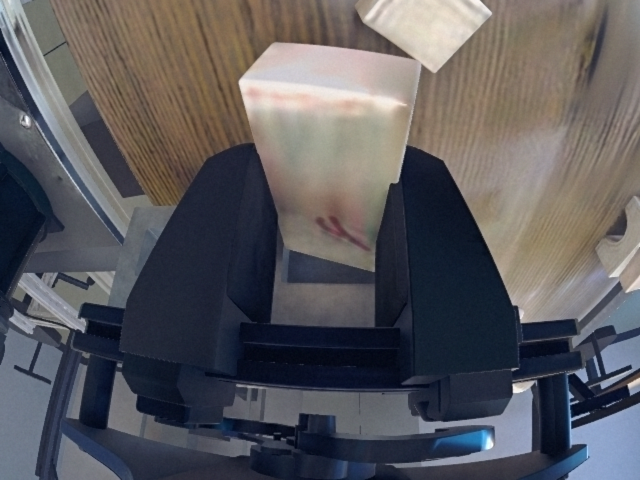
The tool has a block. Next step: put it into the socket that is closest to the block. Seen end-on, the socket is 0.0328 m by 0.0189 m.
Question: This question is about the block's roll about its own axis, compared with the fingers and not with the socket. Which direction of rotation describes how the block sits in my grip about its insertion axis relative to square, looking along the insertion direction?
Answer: Clockwise

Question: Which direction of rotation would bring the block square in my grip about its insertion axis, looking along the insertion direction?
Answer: Counterclockwise

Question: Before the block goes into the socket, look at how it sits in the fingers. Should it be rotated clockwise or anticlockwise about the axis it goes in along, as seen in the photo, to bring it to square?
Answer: It should be rotated anticlockwise.

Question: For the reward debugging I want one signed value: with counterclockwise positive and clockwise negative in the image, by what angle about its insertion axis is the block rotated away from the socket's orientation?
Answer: -16°

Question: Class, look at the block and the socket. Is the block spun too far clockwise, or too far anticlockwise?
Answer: clockwise

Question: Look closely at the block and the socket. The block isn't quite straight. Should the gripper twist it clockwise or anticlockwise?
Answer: anticlockwise

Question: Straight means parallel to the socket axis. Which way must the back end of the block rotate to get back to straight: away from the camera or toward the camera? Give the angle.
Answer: Toward the camera, 2°

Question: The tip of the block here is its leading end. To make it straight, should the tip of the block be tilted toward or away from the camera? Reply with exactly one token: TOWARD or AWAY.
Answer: AWAY

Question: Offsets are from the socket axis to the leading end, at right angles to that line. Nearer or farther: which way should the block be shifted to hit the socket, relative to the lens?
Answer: Nearer
